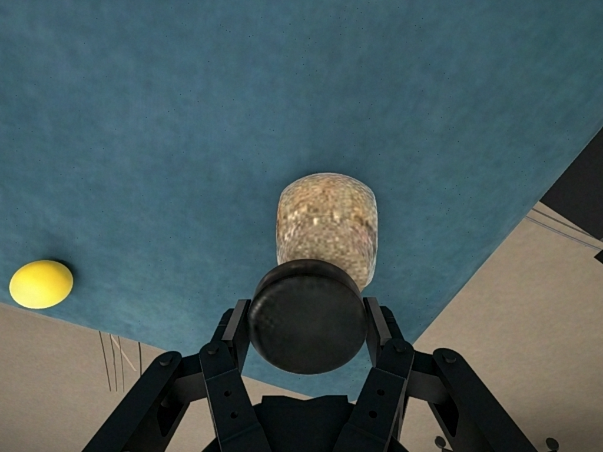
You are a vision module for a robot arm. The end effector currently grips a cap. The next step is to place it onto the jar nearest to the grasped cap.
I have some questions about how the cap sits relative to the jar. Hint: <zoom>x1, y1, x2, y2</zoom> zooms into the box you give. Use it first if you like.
<zoom>200, 150, 430, 380</zoom>
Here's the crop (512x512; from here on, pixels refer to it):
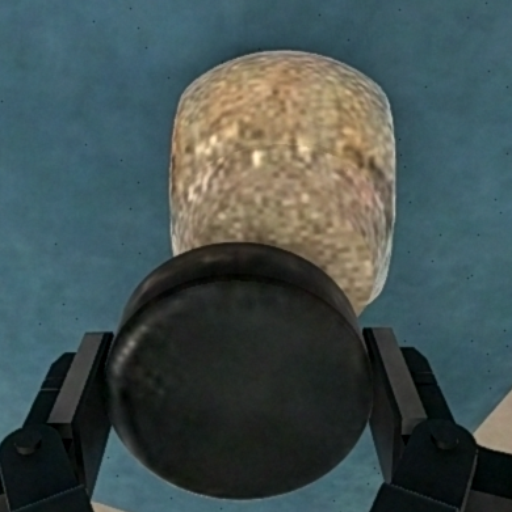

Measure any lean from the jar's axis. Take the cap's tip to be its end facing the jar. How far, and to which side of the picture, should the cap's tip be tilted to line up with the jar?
2.9° to the right

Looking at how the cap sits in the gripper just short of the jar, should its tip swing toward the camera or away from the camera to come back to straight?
Its tip should swing 9.5° toward the camera.

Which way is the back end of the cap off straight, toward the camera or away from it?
Toward the camera, by 9.5°.

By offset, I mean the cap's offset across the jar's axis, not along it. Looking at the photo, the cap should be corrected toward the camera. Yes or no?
Yes

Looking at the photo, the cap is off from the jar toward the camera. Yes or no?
No
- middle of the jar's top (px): x=279, y=278
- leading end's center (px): x=238, y=351
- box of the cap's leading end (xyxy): [117, 241, 362, 448]
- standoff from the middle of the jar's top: 22.2 mm
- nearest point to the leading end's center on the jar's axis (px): x=278, y=332
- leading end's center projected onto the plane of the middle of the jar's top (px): x=243, y=297
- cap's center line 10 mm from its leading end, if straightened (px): x=235, y=380
